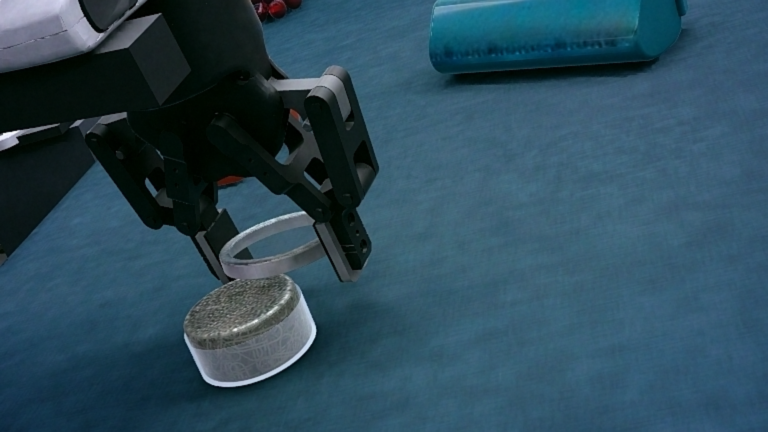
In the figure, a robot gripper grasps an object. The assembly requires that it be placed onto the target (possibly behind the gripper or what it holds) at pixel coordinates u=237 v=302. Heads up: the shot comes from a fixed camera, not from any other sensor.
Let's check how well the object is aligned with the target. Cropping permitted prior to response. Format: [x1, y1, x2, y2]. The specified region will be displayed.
[70, 52, 450, 432]
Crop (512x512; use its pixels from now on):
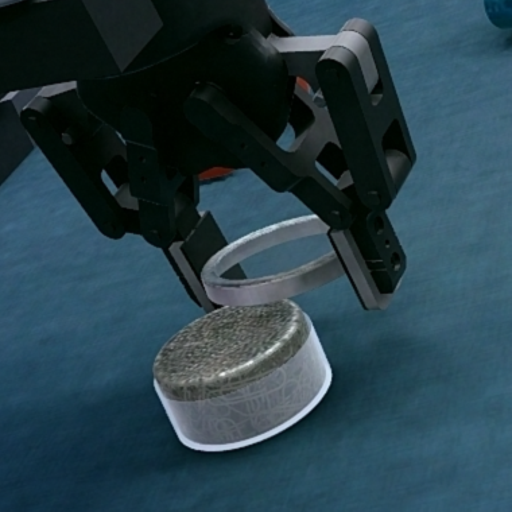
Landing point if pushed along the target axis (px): (296, 282)
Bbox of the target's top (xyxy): [151, 295, 300, 383]
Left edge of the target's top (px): (151, 370)
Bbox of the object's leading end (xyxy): [207, 231, 372, 306]
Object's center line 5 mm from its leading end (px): (285, 254)
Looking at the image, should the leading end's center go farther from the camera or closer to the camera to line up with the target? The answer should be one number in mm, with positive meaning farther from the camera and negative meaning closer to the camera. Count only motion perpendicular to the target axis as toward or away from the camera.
-20
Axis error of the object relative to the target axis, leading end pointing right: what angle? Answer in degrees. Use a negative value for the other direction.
-4
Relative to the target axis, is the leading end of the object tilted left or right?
Left
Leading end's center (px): (289, 267)
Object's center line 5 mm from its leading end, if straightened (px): (284, 255)
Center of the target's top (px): (226, 337)
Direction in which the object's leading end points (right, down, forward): [0.27, 0.91, 0.32]
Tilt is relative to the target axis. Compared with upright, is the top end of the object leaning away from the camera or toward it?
away
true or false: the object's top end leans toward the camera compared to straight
false
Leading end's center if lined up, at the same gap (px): (219, 322)
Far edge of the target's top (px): (215, 308)
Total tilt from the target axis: 6°
